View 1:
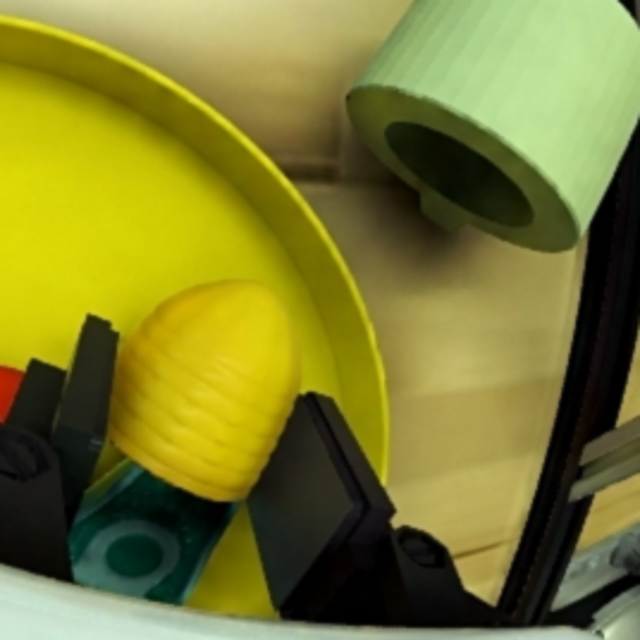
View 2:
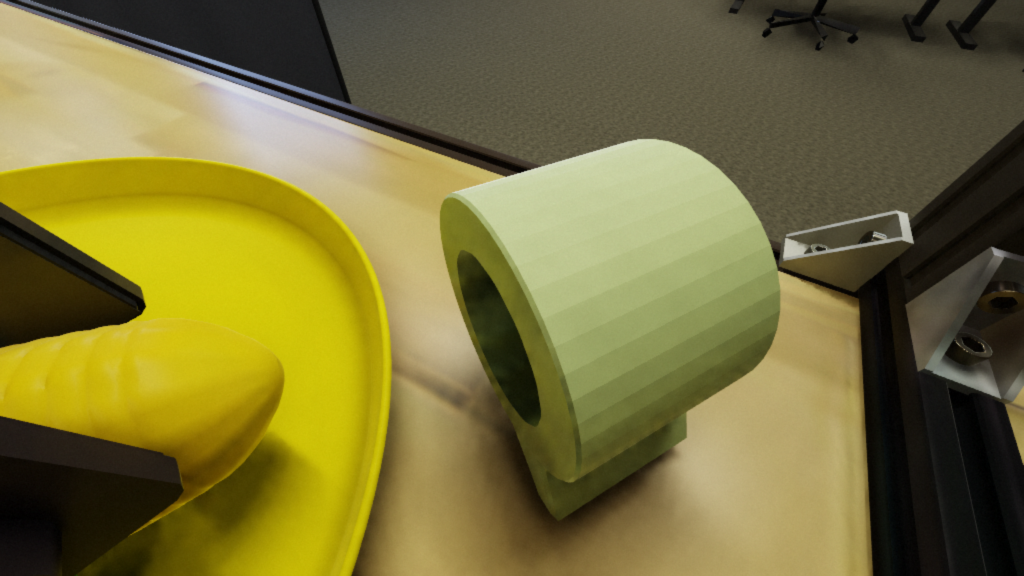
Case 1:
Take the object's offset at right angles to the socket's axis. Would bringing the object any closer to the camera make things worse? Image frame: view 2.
No
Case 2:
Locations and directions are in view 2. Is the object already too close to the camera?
No
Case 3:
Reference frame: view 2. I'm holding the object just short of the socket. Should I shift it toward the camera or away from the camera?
I should shift it toward the camera.
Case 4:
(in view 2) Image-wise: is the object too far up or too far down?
Too far up
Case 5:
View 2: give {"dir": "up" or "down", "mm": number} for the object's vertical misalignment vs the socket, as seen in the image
{"dir": "up", "mm": 12}
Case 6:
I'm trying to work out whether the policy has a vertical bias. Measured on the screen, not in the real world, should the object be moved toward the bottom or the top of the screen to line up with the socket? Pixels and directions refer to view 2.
Bottom
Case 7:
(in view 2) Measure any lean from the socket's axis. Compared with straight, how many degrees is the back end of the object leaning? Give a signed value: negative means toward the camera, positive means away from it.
-4°
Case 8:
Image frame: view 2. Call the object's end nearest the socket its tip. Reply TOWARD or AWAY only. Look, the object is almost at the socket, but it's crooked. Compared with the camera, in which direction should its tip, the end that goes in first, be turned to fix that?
TOWARD
